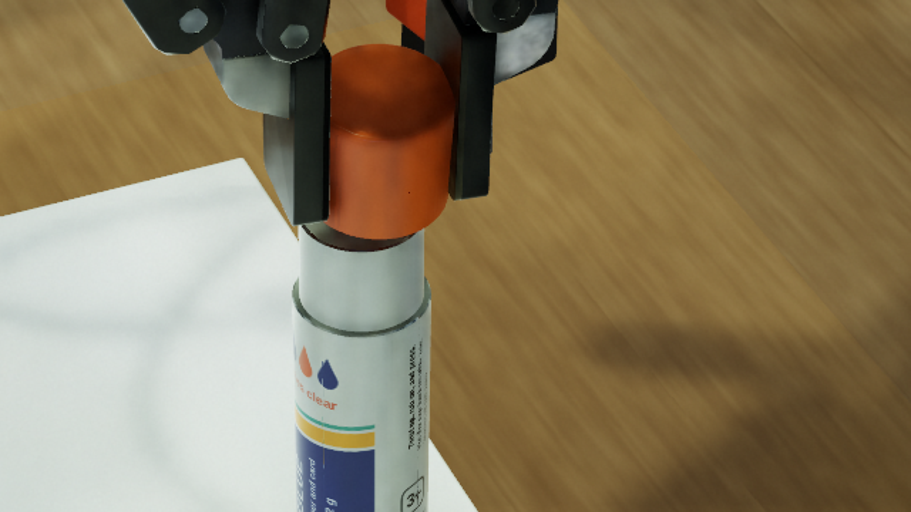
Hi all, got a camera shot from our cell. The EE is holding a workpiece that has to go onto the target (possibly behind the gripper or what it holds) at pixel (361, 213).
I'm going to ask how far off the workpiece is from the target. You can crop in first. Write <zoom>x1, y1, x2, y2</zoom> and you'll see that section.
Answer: <zoom>260, 20, 550, 310</zoom>
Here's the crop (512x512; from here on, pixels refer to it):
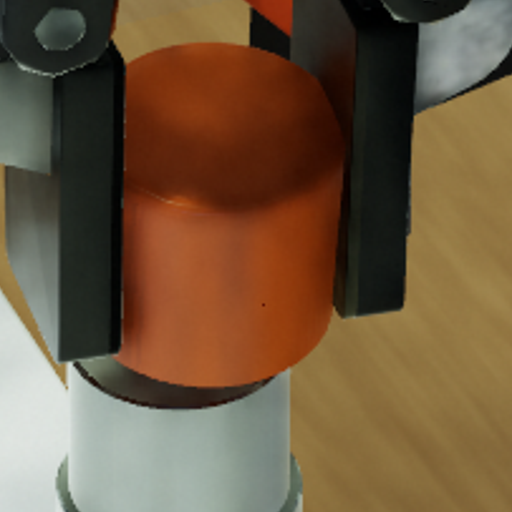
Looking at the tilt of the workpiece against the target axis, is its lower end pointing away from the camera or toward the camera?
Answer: away
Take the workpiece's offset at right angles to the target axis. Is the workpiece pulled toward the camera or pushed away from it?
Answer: pulled
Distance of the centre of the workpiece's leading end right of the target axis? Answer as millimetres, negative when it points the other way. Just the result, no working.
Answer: 2.7
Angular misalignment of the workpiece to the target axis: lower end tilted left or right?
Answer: left
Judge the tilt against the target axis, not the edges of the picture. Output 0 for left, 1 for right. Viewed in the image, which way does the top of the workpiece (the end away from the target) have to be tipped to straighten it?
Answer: 0
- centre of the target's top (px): (178,342)
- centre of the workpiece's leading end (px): (204,298)
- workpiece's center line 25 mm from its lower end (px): (216,124)
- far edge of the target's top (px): (179,275)
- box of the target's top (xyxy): [67, 276, 289, 409]
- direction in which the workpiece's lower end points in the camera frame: [-0.07, 0.70, 0.71]
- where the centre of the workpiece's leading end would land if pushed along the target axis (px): (204,348)
